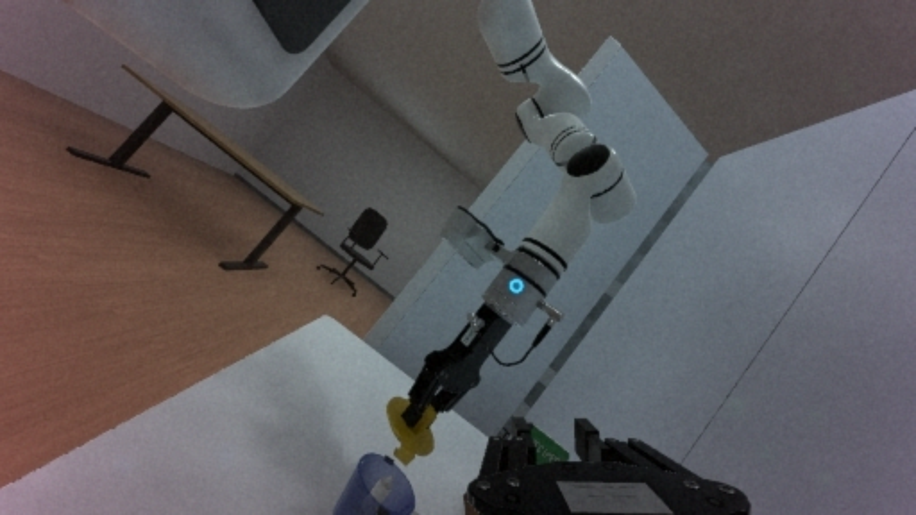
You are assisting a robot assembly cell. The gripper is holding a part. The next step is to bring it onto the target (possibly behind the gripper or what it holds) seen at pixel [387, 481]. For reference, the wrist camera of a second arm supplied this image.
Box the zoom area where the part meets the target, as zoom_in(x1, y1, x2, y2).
zoom_in(280, 315, 480, 515)
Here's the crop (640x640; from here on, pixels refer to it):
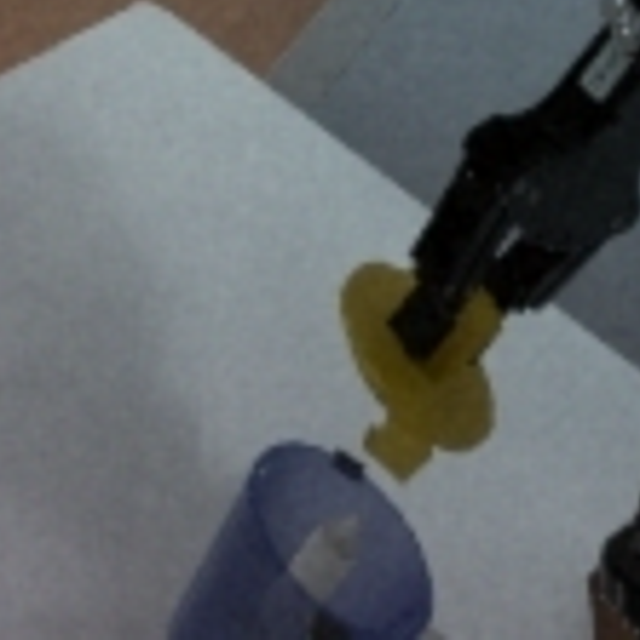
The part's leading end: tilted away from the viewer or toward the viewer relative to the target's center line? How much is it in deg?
away, 5°
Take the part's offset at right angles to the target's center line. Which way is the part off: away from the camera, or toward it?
away
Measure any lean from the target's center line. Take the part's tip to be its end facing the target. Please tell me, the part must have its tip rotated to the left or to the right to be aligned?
To the right.
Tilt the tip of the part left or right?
Right
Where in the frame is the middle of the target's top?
[343, 534]
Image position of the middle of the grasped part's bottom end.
[396, 372]
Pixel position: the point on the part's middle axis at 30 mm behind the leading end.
[461, 313]
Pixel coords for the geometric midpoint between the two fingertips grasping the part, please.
[429, 345]
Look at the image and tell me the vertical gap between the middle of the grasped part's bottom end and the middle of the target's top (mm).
29 mm
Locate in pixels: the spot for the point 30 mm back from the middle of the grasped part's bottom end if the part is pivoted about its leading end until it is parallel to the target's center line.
[453, 300]
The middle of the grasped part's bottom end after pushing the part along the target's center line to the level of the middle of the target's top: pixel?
[341, 442]
